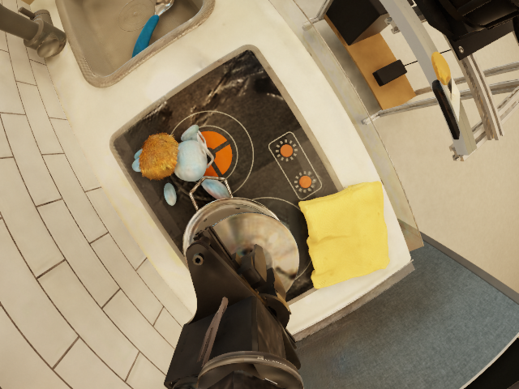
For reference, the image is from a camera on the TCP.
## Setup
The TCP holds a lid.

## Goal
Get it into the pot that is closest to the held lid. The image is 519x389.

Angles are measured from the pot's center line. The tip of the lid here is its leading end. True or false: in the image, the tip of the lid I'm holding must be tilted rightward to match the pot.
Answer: True
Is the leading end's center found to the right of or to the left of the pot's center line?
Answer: Right
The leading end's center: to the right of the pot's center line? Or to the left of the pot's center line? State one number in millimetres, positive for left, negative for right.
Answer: -12.3
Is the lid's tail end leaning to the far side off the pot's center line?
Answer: No
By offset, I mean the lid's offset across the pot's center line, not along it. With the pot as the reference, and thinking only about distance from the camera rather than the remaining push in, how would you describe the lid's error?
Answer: Closer to the camera than the target
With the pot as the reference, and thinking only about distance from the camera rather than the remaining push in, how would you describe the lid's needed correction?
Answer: Further from the camera
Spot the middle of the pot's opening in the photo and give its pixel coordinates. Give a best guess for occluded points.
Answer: (235, 250)
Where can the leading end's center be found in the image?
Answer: (248, 265)
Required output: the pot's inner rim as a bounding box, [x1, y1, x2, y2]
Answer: [189, 205, 281, 290]
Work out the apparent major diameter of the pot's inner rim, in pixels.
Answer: 92 px
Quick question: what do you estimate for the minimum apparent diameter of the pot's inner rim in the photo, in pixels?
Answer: 84 px
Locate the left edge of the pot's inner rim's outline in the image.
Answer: (189, 246)
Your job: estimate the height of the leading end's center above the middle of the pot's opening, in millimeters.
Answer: 46.9 mm
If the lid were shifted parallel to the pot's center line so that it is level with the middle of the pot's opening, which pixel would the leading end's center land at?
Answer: (248, 243)
